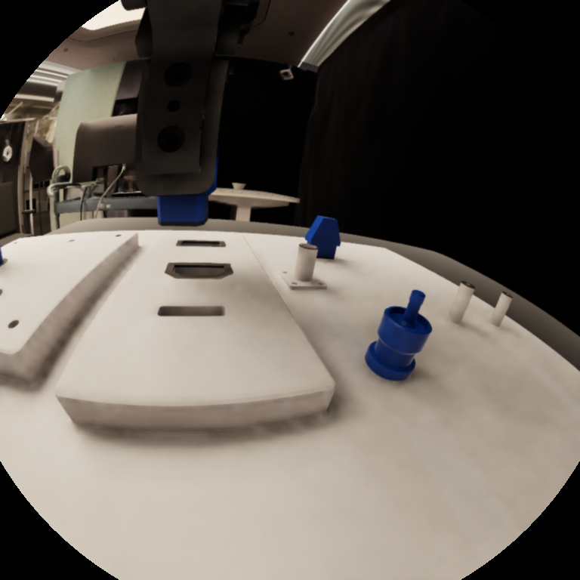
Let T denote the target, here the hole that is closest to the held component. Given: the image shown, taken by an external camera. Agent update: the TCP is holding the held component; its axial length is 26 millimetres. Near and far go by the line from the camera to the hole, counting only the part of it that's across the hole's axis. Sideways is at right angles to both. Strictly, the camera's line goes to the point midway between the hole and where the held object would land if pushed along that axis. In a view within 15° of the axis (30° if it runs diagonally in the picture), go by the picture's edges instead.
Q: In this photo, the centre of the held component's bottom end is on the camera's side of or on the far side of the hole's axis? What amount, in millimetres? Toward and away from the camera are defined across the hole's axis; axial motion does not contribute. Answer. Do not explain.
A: Far side, 3 mm
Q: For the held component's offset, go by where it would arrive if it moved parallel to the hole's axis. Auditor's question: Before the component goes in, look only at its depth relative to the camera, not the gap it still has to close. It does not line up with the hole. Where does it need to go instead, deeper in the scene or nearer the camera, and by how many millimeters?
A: Nearer the camera, 3 mm
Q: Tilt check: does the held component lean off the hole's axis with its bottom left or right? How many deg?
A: Right, 4.5°
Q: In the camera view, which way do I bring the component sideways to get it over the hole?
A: To the right
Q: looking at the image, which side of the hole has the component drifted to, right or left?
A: left
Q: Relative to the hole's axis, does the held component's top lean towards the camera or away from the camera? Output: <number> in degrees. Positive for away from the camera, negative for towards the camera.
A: -8.0
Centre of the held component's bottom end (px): (182, 222)
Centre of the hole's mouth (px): (198, 269)
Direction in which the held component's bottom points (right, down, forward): [-0.14, 0.83, 0.54]
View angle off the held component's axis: 73.0°
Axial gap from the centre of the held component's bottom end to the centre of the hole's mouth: 16 mm
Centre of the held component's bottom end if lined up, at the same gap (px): (199, 224)
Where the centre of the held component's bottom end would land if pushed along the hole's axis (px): (181, 266)
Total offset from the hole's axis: 7 mm
